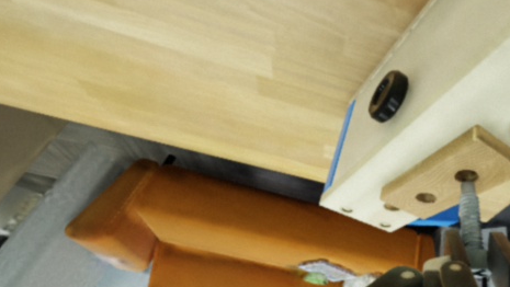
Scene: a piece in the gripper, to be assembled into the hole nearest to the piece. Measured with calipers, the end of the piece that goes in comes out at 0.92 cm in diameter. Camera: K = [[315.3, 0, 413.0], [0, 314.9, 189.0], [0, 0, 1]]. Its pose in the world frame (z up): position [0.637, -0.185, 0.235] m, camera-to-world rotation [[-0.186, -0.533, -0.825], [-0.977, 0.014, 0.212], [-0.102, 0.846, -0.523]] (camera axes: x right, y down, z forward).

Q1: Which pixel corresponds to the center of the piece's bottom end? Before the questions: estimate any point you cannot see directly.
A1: (467, 184)
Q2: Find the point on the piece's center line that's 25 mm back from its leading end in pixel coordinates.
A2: (470, 223)
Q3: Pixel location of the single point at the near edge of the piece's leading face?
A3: (467, 180)
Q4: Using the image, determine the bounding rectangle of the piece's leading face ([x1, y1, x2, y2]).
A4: [460, 180, 474, 188]
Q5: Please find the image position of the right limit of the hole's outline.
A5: (478, 176)
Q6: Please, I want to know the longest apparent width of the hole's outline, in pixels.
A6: 23 px
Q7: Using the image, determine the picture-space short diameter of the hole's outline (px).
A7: 13 px
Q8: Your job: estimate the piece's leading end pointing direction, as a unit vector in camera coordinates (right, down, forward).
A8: [0.02, -0.87, 0.50]
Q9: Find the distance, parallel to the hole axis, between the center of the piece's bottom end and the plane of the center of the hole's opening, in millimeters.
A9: 2 mm
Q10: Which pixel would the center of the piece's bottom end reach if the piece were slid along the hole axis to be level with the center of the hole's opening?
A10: (467, 181)
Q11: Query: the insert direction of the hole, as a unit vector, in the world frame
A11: [0.00, 0.00, -1.00]
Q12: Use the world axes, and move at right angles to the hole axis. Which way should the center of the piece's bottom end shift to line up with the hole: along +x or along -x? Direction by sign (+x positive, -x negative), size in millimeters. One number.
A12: 5
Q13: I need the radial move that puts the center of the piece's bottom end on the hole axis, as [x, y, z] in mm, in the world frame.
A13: [4.9, 0.4, 0.0]
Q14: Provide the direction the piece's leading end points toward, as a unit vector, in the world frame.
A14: [0.04, 0.08, -1.00]
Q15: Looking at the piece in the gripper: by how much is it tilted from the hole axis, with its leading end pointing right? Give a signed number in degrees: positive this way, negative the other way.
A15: -4.7
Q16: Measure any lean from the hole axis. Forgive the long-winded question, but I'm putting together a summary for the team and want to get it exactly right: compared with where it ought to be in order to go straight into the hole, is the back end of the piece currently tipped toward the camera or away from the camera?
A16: Away
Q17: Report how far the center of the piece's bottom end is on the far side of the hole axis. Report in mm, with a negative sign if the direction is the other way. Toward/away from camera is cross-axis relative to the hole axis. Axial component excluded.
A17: 5
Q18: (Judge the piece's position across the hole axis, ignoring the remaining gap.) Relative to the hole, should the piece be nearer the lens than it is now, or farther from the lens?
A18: Nearer
